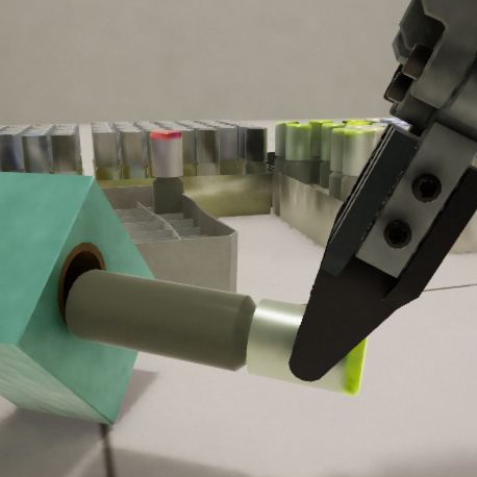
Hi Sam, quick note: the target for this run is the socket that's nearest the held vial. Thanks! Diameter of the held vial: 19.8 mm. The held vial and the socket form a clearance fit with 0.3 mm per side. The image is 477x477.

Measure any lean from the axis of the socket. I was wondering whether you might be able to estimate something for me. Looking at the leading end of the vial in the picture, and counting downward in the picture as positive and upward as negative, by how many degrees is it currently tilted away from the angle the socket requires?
-3°

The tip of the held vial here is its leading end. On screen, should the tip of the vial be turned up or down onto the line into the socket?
down

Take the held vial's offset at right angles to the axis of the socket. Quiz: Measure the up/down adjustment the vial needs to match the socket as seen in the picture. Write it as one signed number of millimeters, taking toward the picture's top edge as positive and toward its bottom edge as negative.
+4.7 mm

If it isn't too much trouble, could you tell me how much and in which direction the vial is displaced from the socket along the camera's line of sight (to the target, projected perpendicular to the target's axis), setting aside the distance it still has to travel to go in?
2.6 mm toward the camera

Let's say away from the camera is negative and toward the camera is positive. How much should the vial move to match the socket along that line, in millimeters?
-2.6 mm
